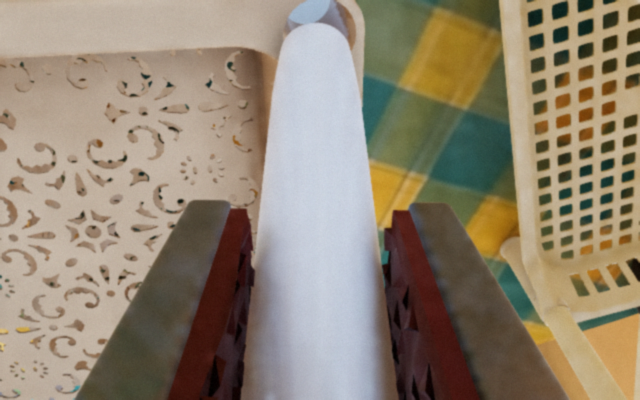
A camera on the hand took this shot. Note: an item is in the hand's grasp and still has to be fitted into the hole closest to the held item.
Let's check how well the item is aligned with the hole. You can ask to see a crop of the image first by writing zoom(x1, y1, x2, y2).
zoom(210, 0, 480, 270)
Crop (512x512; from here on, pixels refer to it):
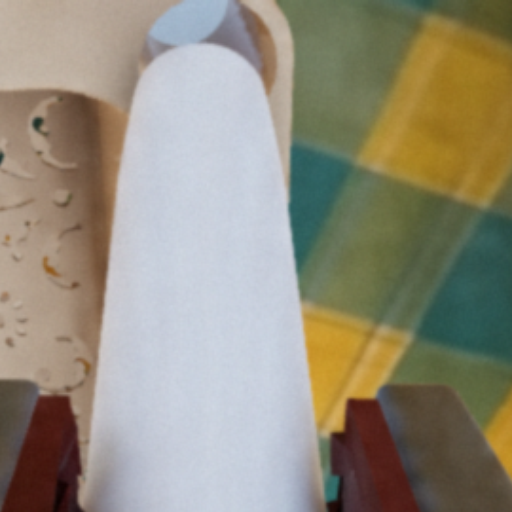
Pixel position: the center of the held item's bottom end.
(200, 104)
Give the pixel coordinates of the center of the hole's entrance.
(208, 67)
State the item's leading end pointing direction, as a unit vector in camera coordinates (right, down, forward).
[-0.01, -0.67, 0.74]
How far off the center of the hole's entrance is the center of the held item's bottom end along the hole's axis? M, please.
0.0061 m
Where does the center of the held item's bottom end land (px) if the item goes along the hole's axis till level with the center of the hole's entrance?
(194, 86)
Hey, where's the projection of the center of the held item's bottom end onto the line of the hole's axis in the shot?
(214, 84)
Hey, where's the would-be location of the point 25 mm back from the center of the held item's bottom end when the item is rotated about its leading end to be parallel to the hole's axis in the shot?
(229, 195)
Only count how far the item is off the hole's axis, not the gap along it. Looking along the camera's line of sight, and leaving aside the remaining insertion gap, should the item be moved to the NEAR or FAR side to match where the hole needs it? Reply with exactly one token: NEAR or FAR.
NEAR
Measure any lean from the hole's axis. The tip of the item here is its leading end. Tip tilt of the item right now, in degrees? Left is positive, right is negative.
-8°
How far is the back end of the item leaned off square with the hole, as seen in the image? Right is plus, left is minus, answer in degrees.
-8°
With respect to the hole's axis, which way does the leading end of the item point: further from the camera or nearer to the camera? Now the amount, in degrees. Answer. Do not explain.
6° nearer
